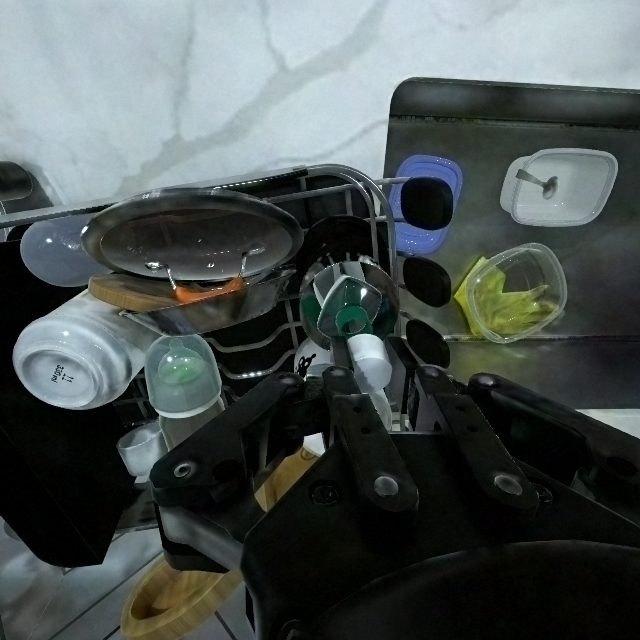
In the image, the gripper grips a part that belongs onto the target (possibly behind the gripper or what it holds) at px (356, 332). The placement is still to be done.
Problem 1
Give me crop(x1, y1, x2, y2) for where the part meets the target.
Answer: crop(300, 280, 420, 400)
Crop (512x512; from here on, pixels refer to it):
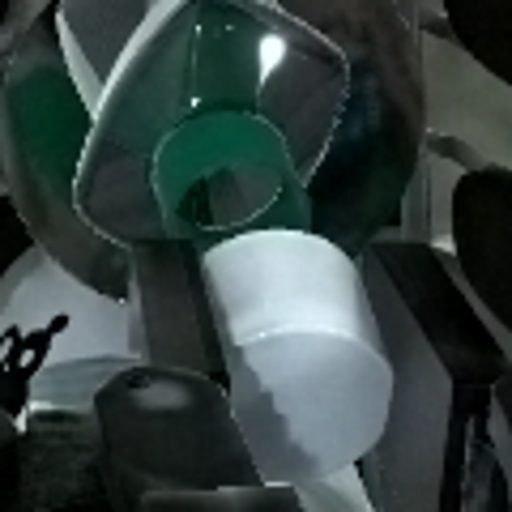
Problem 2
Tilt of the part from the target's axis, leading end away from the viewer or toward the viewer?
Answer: toward
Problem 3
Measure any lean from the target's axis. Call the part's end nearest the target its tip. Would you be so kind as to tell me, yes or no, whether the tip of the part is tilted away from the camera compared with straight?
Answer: No
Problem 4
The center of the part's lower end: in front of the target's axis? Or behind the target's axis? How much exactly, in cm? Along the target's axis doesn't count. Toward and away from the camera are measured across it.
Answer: 0.32 cm in front
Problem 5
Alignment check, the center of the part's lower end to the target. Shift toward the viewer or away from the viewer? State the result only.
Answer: away
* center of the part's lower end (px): (267, 308)
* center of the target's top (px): (239, 223)
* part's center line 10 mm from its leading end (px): (281, 362)
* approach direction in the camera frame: [-0.06, -0.43, 0.90]
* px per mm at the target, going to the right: 7.3
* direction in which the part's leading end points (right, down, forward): [-0.05, -0.54, 0.84]
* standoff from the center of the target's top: 2.77 cm
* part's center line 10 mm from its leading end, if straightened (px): (282, 353)
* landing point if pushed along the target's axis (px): (232, 204)
